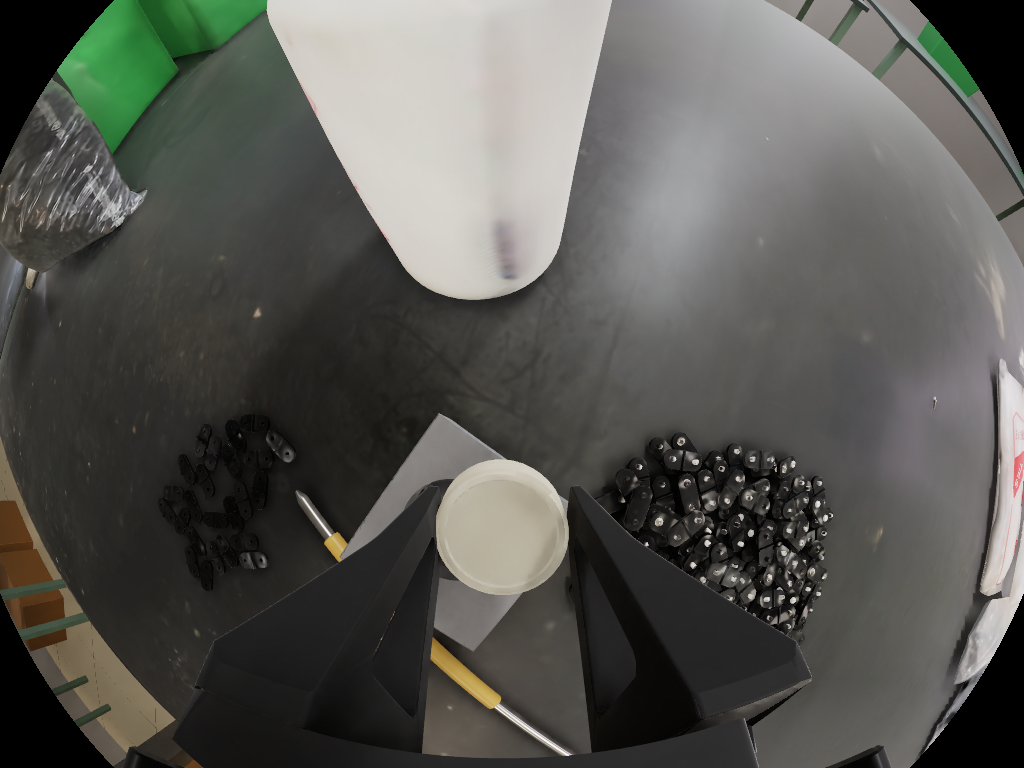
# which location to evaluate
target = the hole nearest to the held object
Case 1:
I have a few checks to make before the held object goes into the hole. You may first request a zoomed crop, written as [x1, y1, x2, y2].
[290, 340, 630, 680]
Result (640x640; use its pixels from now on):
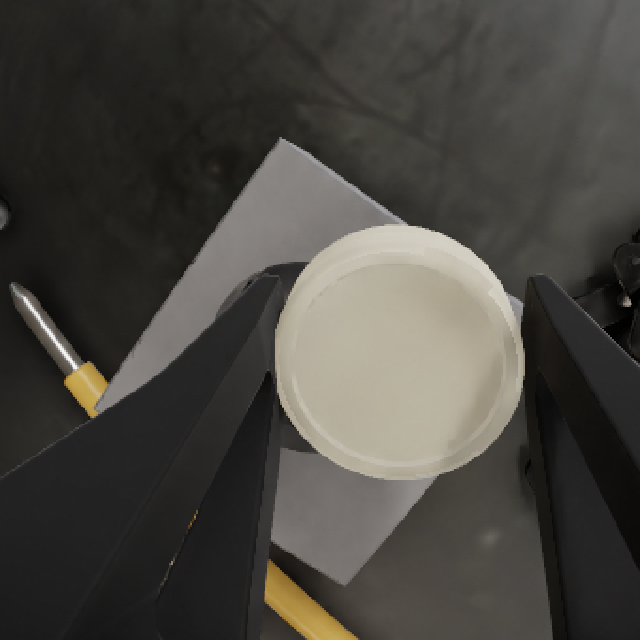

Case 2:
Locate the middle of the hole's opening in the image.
(307, 360)

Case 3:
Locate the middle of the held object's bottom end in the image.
(399, 334)

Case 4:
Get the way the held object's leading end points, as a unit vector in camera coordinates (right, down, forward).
[-0.01, 0.15, 0.99]

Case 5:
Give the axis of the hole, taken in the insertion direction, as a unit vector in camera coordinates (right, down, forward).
[-0.01, 0.17, 0.99]

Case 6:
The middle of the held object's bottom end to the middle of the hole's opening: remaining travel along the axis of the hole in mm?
Can't tell exactly when looking along the axis: probably 18 to 35 mm. A look from the side would help.

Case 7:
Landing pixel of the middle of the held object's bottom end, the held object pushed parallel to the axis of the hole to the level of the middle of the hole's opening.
(401, 311)

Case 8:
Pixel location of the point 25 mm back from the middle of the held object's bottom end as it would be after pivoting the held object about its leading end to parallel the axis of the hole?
(397, 365)

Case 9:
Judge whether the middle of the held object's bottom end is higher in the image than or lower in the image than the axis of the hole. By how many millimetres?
higher, 11.1 mm

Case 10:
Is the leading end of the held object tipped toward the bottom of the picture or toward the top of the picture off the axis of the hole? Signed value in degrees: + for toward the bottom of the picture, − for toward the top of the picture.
-1

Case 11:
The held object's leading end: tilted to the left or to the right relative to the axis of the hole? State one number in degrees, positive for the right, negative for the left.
0

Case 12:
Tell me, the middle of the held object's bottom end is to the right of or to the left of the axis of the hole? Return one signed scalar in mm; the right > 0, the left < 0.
20.2

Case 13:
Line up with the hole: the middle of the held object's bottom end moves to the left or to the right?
left
